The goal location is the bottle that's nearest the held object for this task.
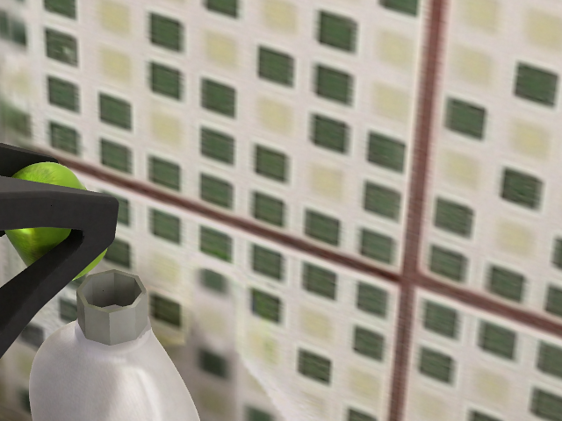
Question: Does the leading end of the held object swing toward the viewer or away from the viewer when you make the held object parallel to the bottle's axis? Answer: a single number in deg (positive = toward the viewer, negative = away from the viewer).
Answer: 12
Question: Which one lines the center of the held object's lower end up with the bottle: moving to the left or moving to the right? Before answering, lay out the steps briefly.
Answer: Leading end at [68, 248], bottle at [111, 290]
Gap along the axis ≈ 19.8 mm
Pushed straight on, it lands at [71, 300]
Its miss has a component of 41.1 px to the left
Scale that way ≈ 3.35 px/mm
Offset = 41.1 / 3.35 = 12.3 mm
Final answer: right
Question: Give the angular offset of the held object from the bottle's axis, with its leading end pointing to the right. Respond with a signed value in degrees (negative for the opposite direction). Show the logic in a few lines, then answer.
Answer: Leading end at [68, 248]
10 mm back along its center line: [56, 227]
If it were straight, that would be at [67, 220]
The difference has a component of 11.3 px to the left
At about 3.48 px/mm, that's 11.3 / 3.48 = 3.2 mm
Its top leans asin(3.2 / 10) = 19° that way, so its leading end points to the right
Final answer: 19
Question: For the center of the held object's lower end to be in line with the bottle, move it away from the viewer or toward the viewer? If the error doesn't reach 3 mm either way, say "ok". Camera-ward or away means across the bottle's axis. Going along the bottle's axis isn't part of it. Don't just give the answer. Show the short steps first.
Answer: Leading end at [68, 248], bottle at [111, 290]
Gap along the axis ≈ 19.8 mm
Pushed straight on, it lands at [71, 300]
Its miss has a component of 8.2 px toward the viewer
Scale that way ≈ 2.09 px/mm
Offset = 8.2 / 2.09 = 3.9 mm
Final answer: away
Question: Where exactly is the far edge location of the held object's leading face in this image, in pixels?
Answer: [64, 215]
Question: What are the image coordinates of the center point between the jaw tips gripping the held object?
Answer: [83, 198]
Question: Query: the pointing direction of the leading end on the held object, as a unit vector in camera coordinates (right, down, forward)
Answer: [0.27, 0.62, 0.74]
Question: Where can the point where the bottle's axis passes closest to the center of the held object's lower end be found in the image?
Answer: [110, 238]
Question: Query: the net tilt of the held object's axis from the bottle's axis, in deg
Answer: 22°
